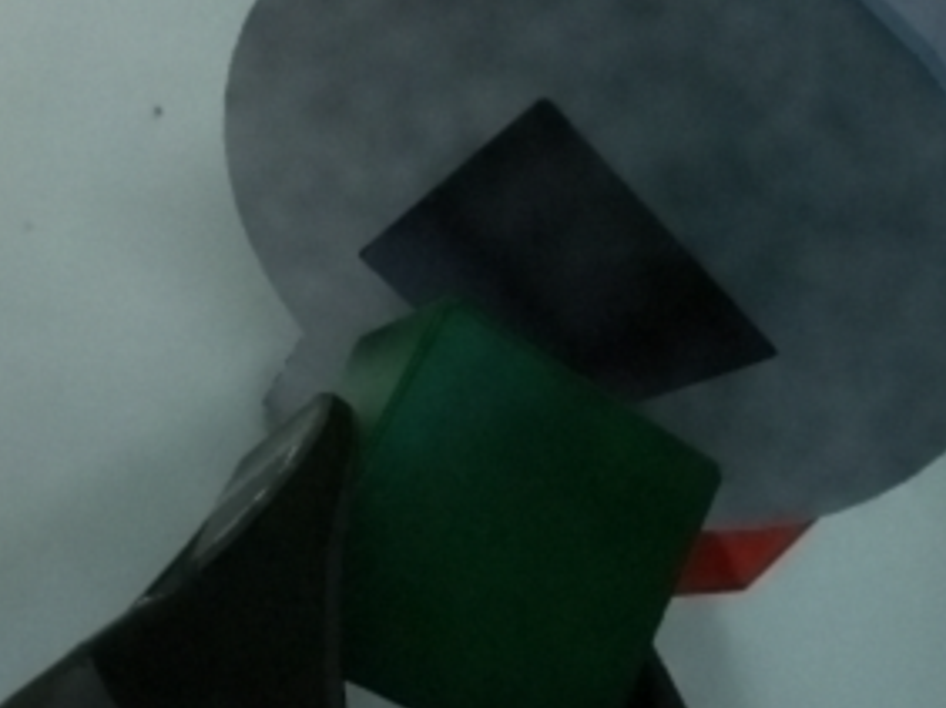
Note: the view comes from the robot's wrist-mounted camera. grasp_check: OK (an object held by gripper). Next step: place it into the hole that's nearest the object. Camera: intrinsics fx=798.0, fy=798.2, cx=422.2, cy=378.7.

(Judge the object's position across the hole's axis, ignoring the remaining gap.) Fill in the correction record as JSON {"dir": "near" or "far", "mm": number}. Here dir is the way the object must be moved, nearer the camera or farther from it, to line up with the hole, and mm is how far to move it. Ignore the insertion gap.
{"dir": "near", "mm": 9.1}

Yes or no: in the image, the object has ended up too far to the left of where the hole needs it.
No

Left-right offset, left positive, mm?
-3.7 mm

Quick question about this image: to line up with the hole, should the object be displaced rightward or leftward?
It should be displaced leftward.

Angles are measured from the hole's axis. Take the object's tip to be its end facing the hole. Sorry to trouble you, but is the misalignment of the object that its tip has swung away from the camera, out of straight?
No

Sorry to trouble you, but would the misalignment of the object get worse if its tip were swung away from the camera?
No

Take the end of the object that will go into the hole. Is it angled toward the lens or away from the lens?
Toward the lens
